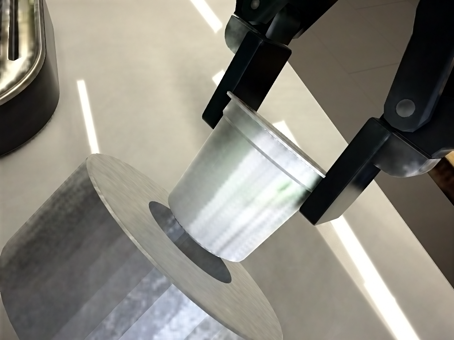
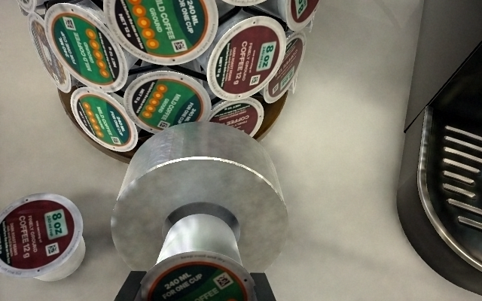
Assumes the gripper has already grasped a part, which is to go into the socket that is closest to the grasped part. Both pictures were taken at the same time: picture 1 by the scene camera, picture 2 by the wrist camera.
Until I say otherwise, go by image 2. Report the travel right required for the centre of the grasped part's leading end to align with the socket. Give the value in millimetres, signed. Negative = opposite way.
0.2
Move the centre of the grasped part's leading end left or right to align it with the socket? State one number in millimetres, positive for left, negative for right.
-0.2
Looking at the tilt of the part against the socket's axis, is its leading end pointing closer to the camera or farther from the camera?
farther
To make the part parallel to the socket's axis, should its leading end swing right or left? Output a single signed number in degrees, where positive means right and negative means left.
-0.8
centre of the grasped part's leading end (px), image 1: (204, 229)
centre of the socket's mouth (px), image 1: (191, 240)
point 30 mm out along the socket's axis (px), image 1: (247, 182)
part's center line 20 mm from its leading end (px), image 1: (238, 189)
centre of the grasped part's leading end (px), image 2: (200, 242)
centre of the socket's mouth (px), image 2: (201, 233)
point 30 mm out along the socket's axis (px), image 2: (200, 277)
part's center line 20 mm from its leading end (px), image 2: (199, 266)
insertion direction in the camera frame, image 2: [-0.07, -0.49, 0.87]
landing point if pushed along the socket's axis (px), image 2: (201, 234)
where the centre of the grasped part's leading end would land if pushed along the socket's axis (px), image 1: (192, 241)
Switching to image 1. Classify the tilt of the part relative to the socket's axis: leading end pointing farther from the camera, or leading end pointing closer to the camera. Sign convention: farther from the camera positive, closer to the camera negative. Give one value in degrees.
9.3
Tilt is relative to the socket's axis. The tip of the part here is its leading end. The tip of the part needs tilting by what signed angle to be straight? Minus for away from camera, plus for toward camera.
+9.3°
